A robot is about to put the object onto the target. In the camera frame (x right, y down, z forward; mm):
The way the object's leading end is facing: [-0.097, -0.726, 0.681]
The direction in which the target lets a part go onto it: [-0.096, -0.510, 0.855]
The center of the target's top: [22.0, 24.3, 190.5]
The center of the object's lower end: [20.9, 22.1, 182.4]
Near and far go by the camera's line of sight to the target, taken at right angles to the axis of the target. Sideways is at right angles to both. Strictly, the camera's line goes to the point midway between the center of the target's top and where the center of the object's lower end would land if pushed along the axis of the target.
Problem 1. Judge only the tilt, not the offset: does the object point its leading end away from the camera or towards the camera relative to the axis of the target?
Towards
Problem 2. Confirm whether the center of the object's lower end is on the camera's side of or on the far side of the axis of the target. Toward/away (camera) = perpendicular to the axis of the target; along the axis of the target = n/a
Camera's side
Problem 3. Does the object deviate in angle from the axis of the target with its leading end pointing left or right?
Right
